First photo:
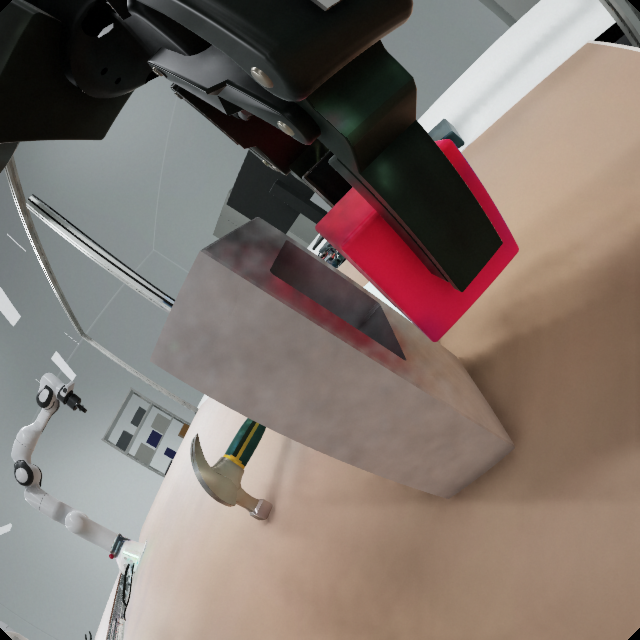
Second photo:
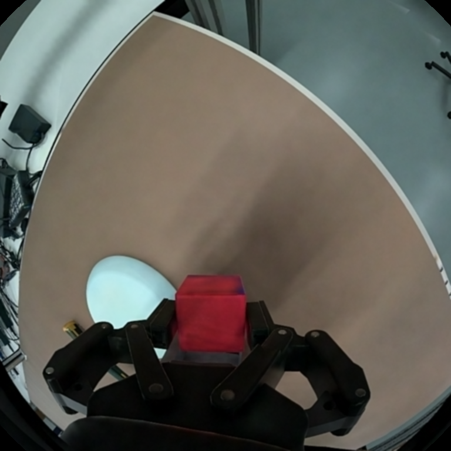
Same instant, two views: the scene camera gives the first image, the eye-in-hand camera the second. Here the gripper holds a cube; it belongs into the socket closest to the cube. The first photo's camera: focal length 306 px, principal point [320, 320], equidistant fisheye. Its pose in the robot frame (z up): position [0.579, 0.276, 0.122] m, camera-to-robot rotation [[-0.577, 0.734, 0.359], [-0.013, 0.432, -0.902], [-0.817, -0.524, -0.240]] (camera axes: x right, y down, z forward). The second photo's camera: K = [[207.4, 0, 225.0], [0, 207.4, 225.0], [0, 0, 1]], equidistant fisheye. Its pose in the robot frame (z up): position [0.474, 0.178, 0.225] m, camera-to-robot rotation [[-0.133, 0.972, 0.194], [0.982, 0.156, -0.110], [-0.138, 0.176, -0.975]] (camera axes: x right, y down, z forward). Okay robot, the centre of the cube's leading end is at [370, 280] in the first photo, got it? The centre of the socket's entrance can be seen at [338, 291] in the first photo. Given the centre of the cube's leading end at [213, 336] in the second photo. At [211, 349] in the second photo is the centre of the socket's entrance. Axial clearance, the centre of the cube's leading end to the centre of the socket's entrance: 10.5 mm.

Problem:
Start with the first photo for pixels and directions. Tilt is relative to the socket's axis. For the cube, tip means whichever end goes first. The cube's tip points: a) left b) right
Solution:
a
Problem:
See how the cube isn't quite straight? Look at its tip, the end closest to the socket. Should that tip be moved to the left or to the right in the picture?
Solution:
Right
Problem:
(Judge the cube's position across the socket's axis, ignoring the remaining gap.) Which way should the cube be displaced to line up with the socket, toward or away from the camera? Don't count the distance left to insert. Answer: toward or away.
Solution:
toward
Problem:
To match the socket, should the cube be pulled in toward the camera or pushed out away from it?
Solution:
Pulled in
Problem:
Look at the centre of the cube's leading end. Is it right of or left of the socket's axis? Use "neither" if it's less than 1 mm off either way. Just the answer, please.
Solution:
right
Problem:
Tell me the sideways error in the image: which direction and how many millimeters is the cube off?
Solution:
Right, 6.7 mm
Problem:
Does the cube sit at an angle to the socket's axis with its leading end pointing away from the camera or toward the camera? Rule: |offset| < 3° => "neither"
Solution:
toward
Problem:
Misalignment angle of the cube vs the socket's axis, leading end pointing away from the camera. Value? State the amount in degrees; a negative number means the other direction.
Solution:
-10
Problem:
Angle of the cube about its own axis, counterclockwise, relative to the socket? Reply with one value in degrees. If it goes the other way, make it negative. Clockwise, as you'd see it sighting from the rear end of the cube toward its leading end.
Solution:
7
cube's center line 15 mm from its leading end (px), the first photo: [396, 252]
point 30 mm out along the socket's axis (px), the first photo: [387, 229]
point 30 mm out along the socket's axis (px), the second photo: [214, 324]
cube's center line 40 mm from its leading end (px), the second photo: [212, 294]
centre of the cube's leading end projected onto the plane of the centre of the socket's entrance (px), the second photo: [212, 344]
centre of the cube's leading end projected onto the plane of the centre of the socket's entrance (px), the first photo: [353, 301]
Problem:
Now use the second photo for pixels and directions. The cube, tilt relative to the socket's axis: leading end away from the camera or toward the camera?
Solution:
toward
